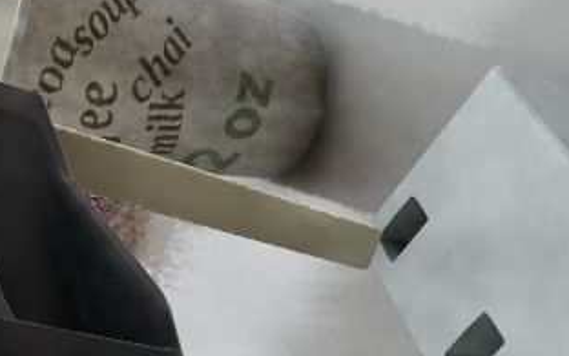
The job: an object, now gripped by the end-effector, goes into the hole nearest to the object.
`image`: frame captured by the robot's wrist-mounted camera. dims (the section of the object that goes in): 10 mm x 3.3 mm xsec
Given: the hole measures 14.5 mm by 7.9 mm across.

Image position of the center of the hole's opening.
[402, 228]
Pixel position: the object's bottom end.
[371, 248]
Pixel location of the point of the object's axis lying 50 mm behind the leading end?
[174, 189]
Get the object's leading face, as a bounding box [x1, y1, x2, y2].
[359, 225, 383, 271]
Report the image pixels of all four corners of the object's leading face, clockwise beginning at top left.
[375, 225], [383, 230], [367, 271], [359, 265]
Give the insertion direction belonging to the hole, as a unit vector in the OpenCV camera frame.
[0.87, 0.25, 0.43]
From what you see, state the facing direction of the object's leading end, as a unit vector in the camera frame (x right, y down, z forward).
[0.87, 0.33, 0.36]
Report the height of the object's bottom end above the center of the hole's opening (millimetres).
8 mm
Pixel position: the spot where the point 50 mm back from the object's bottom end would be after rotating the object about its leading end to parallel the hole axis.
[176, 213]
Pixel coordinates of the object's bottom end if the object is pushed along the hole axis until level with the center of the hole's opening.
[399, 253]
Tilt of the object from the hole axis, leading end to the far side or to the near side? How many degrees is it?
near side, 3.0°
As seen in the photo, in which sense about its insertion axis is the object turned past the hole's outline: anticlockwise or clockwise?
anticlockwise
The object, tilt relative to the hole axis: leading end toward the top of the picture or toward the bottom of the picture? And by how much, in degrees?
down, 5.1°
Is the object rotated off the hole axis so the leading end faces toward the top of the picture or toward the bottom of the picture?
down
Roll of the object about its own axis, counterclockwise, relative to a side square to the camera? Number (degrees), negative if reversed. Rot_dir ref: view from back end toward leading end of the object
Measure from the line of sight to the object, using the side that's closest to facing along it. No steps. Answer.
-13.3
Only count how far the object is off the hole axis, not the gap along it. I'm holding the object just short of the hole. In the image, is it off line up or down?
down
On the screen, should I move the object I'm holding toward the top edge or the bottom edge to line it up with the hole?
top
